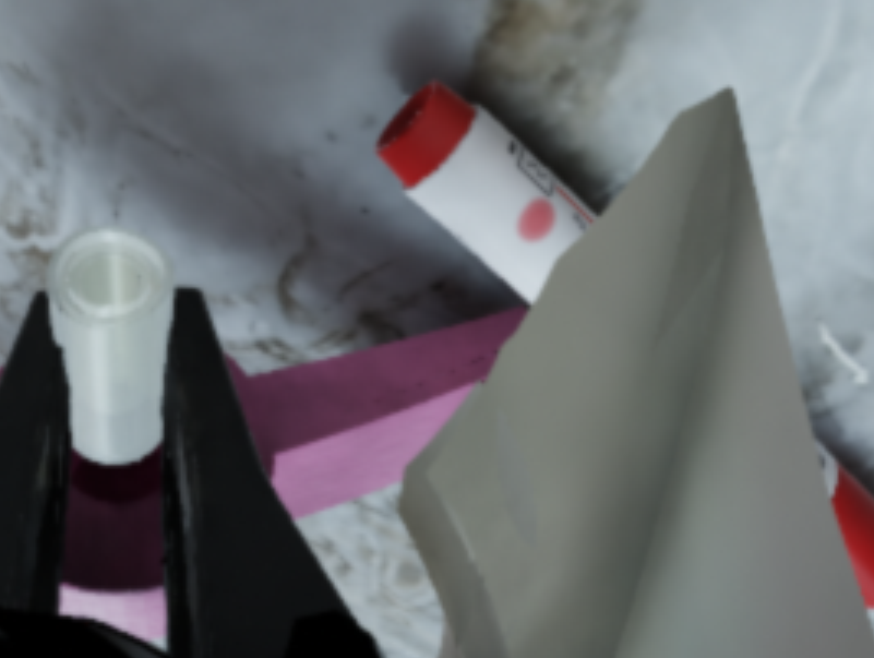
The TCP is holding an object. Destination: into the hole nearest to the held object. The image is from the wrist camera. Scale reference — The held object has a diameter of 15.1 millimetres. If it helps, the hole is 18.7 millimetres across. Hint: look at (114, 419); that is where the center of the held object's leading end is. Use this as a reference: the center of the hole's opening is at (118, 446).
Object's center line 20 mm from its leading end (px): (112, 348)
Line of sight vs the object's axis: 28 degrees
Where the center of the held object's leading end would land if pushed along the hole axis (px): (116, 437)

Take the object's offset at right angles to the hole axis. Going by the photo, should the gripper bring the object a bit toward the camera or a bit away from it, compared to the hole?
A bit toward the camera, 1.5 mm.

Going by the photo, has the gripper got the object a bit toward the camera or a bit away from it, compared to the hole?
A bit away from the camera, 1.5 mm.

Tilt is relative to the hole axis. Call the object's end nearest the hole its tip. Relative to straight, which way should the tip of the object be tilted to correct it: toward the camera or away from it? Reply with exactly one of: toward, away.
away

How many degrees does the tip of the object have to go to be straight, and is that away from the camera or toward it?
5°, away from the camera
